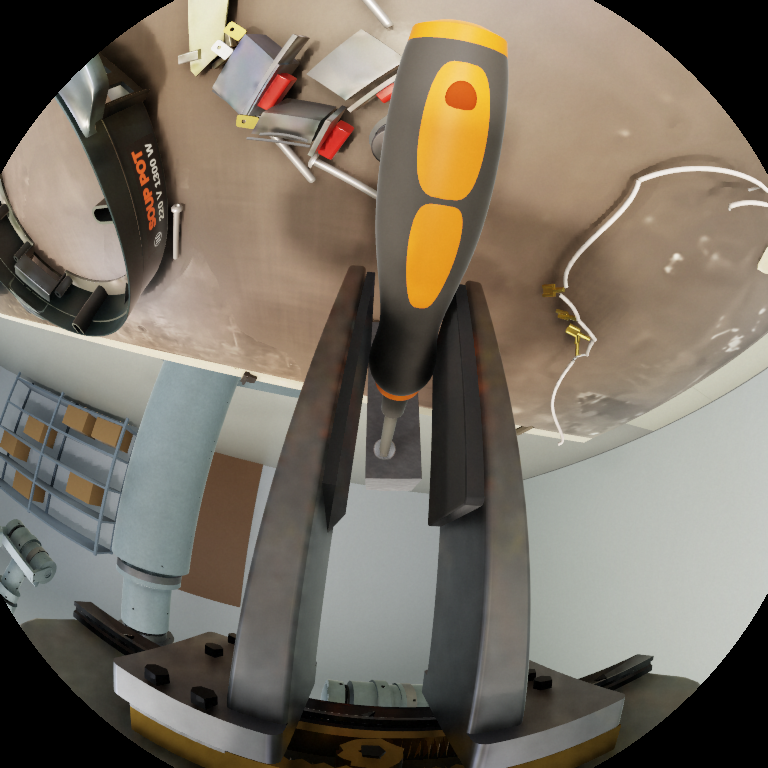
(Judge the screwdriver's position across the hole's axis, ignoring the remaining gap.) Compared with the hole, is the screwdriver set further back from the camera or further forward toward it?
Further forward
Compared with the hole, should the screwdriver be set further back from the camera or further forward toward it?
Further back
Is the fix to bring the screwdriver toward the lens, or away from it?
Away from the lens, 3.5 mm.
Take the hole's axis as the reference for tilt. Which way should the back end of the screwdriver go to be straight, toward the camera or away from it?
Toward the camera, by 7°.
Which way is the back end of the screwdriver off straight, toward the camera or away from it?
Away from the camera, by 7°.
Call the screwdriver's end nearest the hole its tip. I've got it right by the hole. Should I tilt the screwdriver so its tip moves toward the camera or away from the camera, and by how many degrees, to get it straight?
Tip away from the camera, 7°
